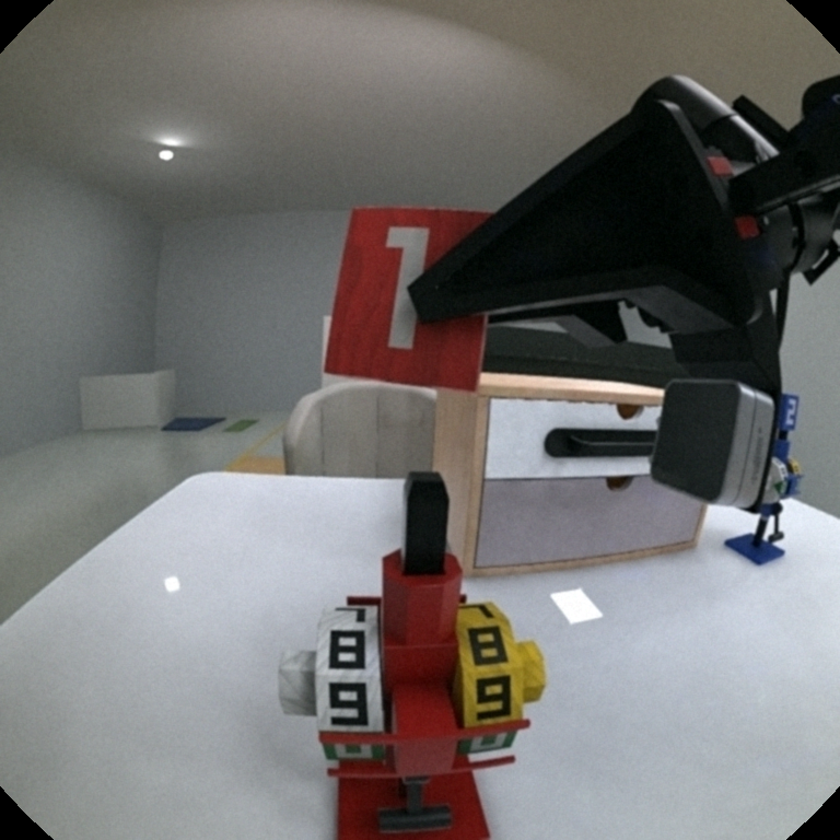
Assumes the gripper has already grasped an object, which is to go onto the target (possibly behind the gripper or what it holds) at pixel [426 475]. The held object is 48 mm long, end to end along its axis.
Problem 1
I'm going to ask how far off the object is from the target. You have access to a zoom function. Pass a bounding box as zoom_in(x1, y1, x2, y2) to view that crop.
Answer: zoom_in(250, 230, 540, 520)
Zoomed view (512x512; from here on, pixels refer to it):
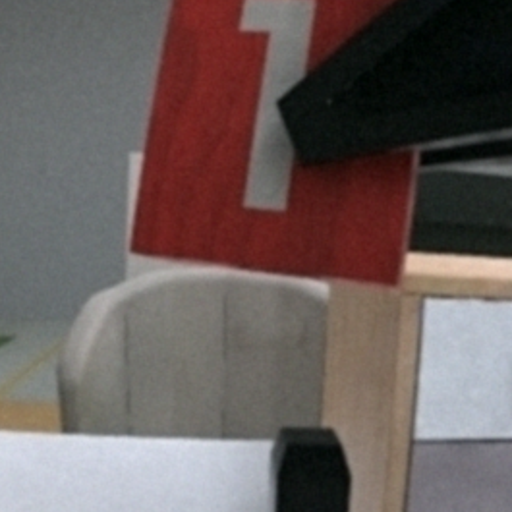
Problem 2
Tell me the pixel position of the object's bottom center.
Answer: [270, 272]
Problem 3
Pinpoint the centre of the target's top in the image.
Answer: [310, 434]
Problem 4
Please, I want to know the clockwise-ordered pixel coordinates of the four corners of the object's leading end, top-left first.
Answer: [127, 252], [397, 286], [402, 291], [172, 262]
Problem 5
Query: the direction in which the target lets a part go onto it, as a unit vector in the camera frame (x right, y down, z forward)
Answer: [-0.04, 0.98, 0.17]
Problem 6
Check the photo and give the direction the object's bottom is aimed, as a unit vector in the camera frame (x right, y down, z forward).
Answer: [-0.13, 0.99, 0.05]
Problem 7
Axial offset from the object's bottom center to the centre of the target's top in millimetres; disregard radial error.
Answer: 25.7 mm
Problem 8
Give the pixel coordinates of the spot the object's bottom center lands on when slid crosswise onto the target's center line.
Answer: [318, 274]
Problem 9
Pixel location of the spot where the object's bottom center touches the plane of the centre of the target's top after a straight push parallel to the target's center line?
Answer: [265, 431]
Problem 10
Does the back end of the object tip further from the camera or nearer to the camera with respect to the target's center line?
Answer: further
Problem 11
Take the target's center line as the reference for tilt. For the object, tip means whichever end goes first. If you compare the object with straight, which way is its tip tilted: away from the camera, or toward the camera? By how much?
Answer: Toward the camera, 7 degrees
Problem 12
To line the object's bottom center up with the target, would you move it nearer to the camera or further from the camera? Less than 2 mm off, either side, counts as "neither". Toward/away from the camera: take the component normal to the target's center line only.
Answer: neither
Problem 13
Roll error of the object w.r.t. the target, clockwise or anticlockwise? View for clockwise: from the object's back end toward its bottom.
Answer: clockwise
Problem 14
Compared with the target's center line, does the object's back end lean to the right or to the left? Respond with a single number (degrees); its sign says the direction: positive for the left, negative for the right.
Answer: -5
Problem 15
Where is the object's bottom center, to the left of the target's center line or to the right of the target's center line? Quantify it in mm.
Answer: 7.3 mm left
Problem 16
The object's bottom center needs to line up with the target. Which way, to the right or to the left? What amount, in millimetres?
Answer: 7.3 mm right
